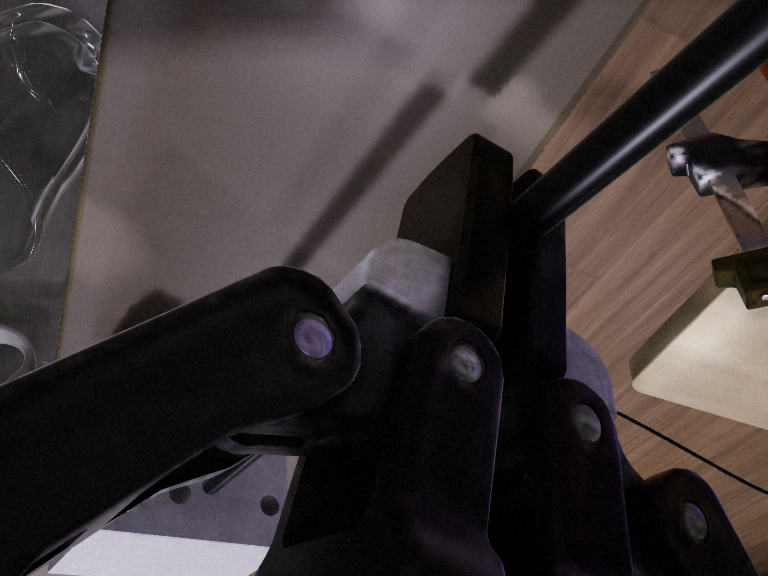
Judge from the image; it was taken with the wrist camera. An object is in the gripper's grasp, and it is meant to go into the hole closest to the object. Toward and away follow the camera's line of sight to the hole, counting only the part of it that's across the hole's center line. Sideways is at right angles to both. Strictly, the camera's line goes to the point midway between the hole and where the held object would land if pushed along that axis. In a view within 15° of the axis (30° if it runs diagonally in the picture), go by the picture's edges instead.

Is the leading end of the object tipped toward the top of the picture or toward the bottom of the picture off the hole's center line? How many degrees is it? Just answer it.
0 degrees
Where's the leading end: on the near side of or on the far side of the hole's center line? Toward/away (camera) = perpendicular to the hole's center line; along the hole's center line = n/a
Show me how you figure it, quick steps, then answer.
Leading end at (209, 487), hole at (180, 493)
Gap along the axis ≈ 4.6 mm
Pushed straight in, it lands at (201, 493)
Its miss has a component of 16.1 px to the far side
Scale that way ≈ 3.57 px/mm
Offset = 16.1 / 3.57 = 4.5 mm
Final answer: Far side
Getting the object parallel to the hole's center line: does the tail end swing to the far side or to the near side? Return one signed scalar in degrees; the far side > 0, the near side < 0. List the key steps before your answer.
If it were straight, the object would be seen about 32° from end-on
It's seen about 28° from end-on
Its tail end leans 32 - 28 = 4° to the near side, so its leading end points to the far side
Final answer: 4
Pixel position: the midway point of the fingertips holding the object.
(478, 195)
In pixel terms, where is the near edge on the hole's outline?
(171, 500)
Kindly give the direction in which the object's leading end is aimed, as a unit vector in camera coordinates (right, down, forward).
[-0.55, 0.52, 0.66]
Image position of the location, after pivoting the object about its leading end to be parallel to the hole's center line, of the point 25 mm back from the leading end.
(255, 448)
